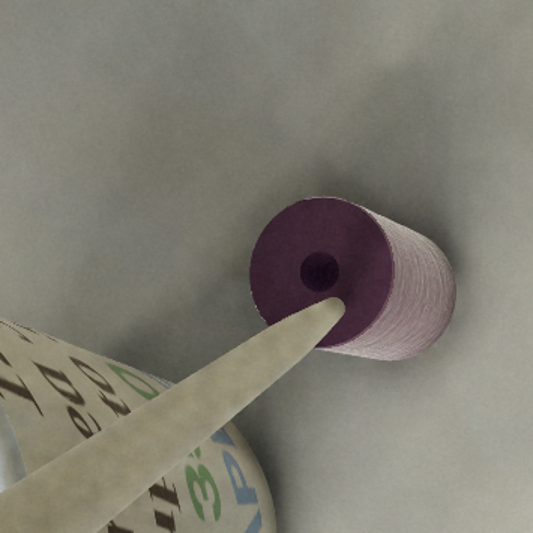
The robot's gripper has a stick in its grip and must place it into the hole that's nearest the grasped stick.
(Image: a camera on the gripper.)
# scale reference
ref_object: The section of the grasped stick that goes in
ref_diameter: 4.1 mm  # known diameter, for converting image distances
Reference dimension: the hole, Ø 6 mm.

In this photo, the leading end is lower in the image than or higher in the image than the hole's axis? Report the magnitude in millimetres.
lower, 4.5 mm
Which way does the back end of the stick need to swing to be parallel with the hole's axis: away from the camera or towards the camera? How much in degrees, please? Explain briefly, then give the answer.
Leading end at [334, 308]
50 mm back along its center line: [279, 347]
If it were straight, that would be at [197, 274]
The difference has a component of 93.8 px towards the camera
At about 8.16 px/mm, that's 93.8 / 8.16 = 11.5 mm
Its back end leans asin(11.5 / 50) = 13° that way, so its leading end points away from the camera
=> away, 13°
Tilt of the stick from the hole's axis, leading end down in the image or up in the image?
up
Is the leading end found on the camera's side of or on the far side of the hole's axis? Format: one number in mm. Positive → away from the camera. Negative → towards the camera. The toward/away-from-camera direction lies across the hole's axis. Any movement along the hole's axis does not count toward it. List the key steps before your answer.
Leading end at [334, 308], hole at [319, 271]
Gap along the axis ≈ 3.2 mm
Pushed straight in, it lands at [340, 309]
Its miss has a component of 30.8 px towards the camera
Scale that way ≈ 6.46 px/mm
Offset = 30.8 / 6.46 = 4.8 mm
=> -4.8
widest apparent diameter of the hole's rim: 41 px
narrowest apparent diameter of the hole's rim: 39 px
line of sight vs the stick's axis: 9°
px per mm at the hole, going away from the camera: 6.4
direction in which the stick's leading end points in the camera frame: [0.17, -0.06, 0.98]
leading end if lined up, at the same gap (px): [312, 269]
